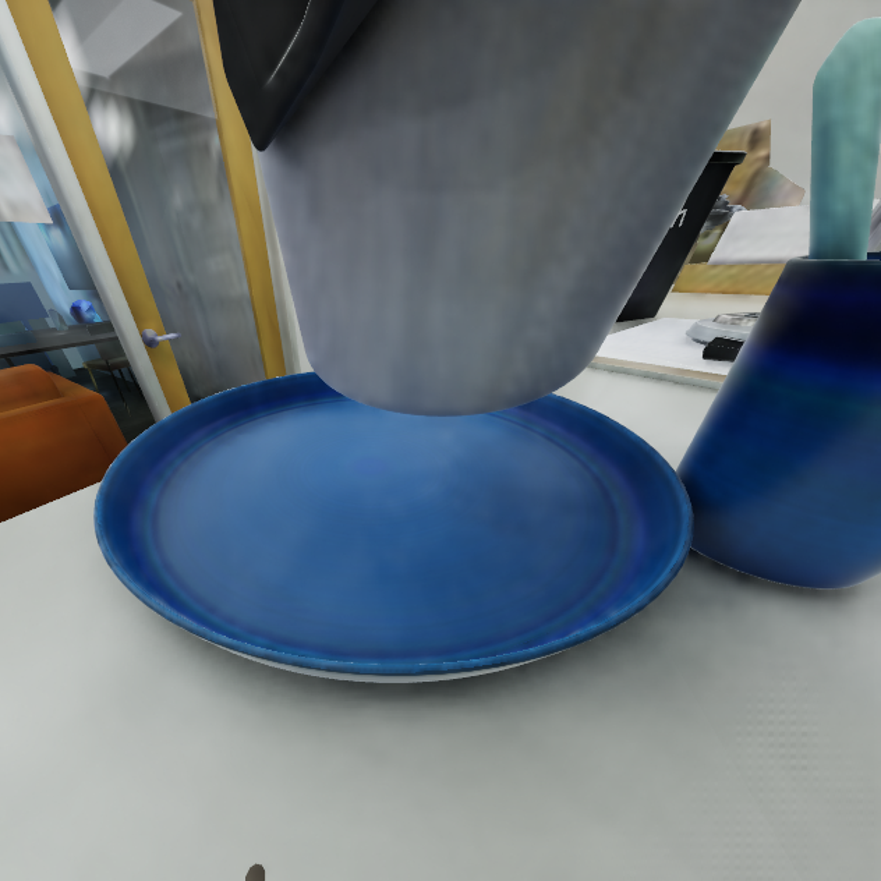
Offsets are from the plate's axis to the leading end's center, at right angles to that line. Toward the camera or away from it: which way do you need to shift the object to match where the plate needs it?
Toward
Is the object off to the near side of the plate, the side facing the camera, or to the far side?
far
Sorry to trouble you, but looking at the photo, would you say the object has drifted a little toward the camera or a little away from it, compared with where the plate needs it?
away
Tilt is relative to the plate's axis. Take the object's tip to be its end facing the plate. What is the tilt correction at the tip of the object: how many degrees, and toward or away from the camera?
15° toward the camera
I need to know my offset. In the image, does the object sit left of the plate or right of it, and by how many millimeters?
Right of it, 28 mm
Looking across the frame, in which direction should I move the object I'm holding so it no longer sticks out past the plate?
To the left.
